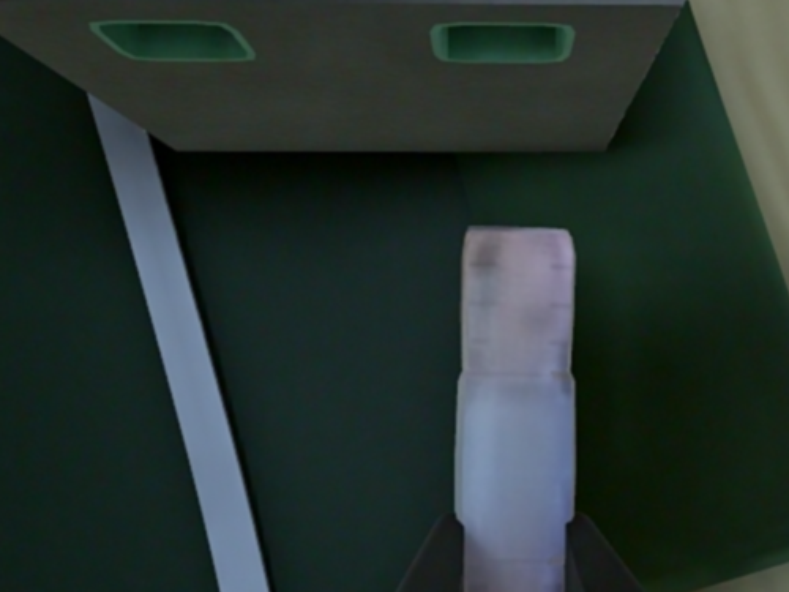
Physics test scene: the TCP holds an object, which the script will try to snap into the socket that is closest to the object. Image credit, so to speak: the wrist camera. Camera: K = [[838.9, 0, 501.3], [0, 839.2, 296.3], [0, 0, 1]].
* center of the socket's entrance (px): [502, 44]
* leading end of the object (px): [517, 230]
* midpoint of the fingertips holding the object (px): [512, 546]
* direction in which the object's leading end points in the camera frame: [0.02, -0.99, 0.14]
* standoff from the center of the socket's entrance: 22.2 mm
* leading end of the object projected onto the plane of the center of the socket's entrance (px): [517, 69]
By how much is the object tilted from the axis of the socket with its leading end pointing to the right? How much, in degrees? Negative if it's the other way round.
1
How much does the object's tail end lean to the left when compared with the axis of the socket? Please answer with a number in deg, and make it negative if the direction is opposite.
1
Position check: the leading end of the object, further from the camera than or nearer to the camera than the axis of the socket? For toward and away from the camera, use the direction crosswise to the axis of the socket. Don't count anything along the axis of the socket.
further
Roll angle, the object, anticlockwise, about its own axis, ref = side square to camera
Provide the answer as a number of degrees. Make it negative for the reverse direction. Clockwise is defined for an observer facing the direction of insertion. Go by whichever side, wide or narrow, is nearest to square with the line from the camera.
-6
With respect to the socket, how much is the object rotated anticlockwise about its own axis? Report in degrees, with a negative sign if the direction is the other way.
-4
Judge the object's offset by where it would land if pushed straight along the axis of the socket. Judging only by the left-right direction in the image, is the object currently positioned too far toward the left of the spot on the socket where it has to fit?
No
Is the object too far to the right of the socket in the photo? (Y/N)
Y
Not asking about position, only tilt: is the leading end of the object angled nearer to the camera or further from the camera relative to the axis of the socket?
further
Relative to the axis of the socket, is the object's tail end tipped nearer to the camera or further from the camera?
nearer
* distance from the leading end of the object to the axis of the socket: 9.7 mm
